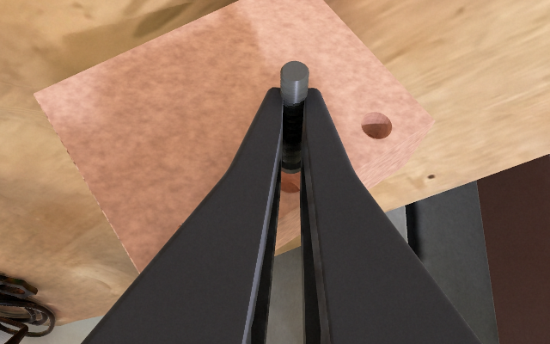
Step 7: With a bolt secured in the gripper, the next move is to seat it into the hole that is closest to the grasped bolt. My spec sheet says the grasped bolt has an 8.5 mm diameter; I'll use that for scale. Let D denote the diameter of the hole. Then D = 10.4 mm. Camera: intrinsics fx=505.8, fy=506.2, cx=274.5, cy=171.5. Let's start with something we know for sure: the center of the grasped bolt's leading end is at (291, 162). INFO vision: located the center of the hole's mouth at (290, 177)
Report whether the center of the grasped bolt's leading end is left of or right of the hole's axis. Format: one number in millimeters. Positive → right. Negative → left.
-0.9
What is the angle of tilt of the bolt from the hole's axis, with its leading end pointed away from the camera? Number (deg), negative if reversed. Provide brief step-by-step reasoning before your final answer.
If it were straight, the bolt would be seen about 28° from end-on
It's seen about 27° from end-on
Its back end leans 28 - 27 = 1° closer to the camera, so its leading end points farther from the camera
Final answer: 1
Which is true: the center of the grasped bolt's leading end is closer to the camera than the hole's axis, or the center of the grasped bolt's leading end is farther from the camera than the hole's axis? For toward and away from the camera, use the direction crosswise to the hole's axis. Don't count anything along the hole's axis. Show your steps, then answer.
Leading end at (291, 162), hole at (290, 177)
Gap along the axis ≈ 16.9 mm
Pushed straight in, it lands at (285, 187)
Its miss has a component of 11.1 px closer to the camera
Scale that way ≈ 2.95 px/mm
Offset = 11.1 / 2.95 = 3.8 mm
Final answer: Closer
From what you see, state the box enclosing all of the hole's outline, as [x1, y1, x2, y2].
[273, 162, 307, 193]
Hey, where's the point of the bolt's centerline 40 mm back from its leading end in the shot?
(294, 73)
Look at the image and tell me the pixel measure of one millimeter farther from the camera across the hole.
2.9
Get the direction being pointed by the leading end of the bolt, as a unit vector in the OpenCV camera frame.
[0.01, 0.43, 0.90]
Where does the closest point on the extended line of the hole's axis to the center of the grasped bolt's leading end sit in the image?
(296, 151)
